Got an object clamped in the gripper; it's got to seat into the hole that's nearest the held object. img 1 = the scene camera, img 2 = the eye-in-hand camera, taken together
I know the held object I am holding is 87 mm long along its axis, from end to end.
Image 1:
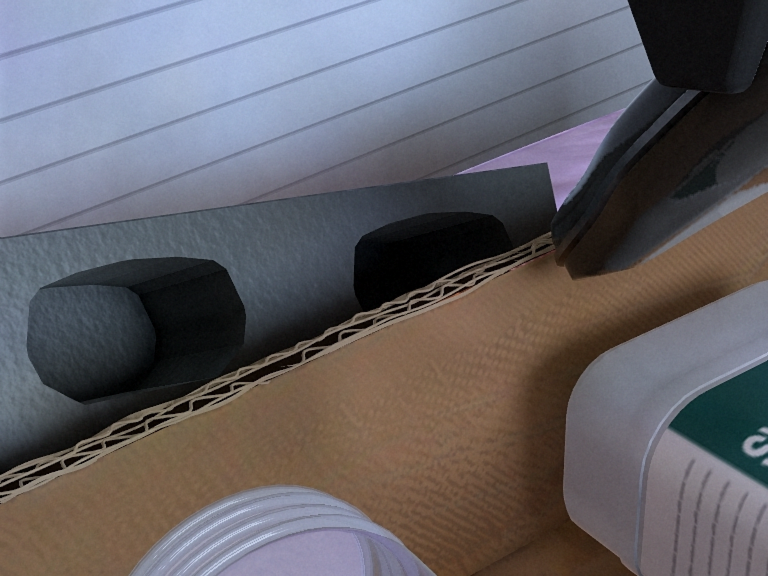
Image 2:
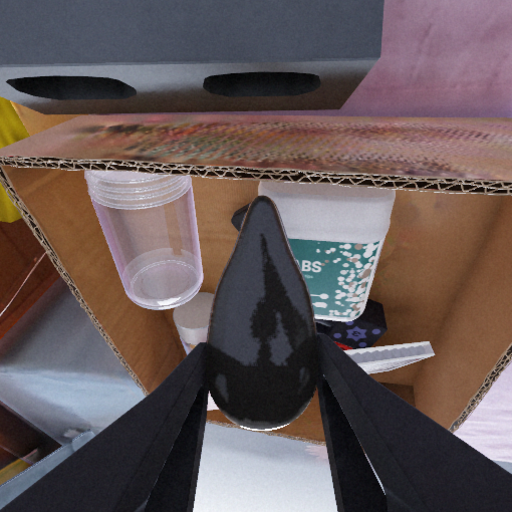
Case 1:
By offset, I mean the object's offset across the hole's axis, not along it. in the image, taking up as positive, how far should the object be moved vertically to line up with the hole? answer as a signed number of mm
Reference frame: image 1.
+4 mm

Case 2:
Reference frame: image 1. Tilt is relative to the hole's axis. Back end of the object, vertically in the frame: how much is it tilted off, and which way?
19°, up
